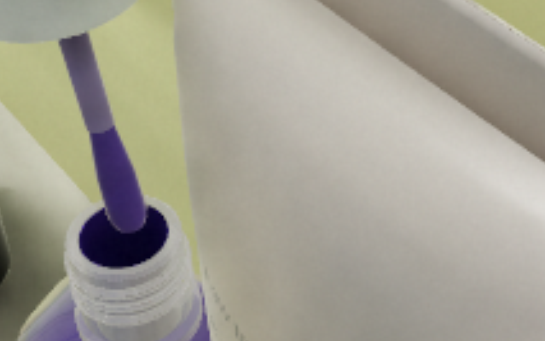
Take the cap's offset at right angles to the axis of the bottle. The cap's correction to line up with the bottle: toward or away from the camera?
Away
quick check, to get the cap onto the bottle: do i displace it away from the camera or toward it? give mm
away from the camera, 2.7 mm
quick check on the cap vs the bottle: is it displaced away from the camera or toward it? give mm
toward the camera, 2.7 mm
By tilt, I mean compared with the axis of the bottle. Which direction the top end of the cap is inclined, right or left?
It is inclined to the left.
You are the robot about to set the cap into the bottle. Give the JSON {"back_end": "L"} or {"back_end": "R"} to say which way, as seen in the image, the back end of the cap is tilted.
{"back_end": "L"}
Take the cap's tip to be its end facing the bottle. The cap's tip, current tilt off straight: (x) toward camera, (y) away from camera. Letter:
x
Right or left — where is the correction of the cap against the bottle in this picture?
Left
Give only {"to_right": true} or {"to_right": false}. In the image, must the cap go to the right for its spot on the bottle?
{"to_right": false}
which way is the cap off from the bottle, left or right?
right
